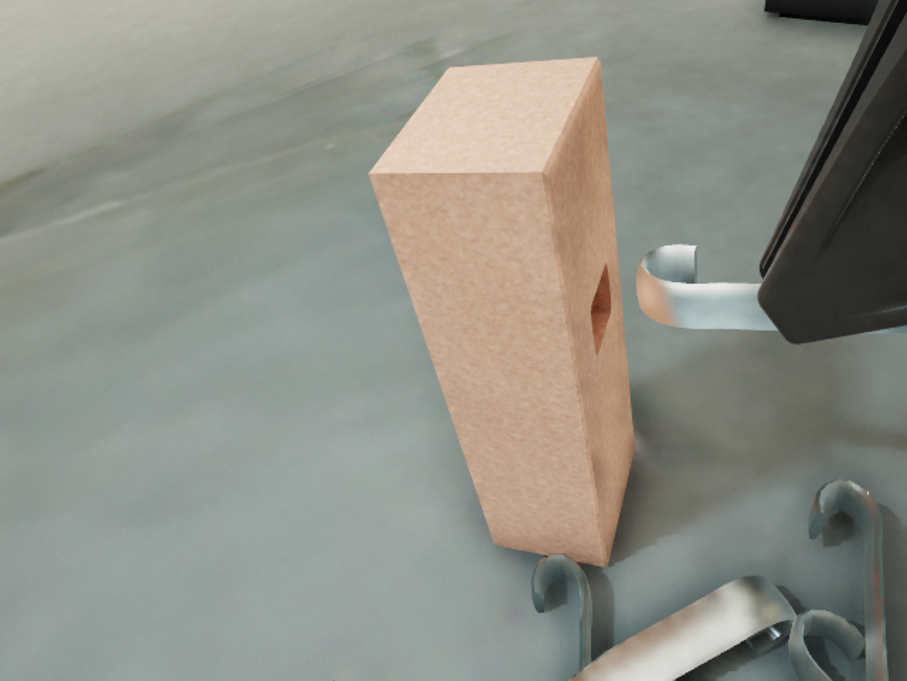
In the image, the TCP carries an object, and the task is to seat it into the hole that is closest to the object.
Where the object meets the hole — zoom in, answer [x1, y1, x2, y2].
[550, 140, 790, 380]
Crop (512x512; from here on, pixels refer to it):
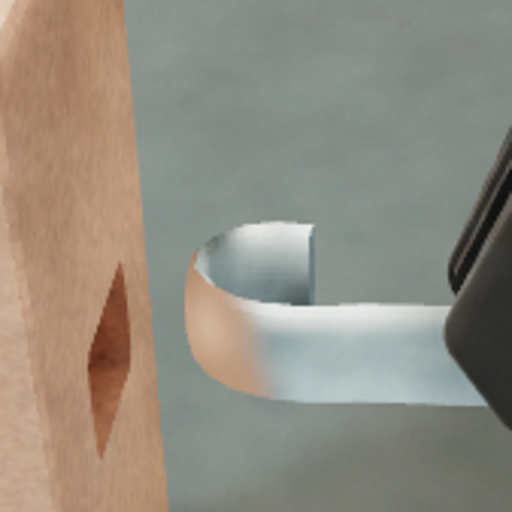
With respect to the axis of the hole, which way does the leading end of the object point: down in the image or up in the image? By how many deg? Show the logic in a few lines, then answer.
Leading end at (188, 305)
20 mm back along its center line: (436, 314)
If it were straight, that would be at (436, 318)
The difference has a component of 4.2 px up in the image
At about 12.26 px/mm, that's 4.2 / 12.26 = 0.3 mm
Its back end leans asin(0.3 / 20) = 1° that way, so its leading end points down in the image
Final answer: Down, 1°
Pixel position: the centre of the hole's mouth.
(110, 360)
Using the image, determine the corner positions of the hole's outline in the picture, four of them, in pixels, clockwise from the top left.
(122, 252), (132, 357), (99, 469), (85, 363)
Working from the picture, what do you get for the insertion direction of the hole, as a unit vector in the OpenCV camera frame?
[-0.92, -0.08, 0.39]
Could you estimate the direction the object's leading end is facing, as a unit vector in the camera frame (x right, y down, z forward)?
[-0.92, -0.07, 0.39]
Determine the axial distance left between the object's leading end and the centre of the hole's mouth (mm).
6.2 mm
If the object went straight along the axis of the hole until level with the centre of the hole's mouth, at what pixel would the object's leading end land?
(116, 302)
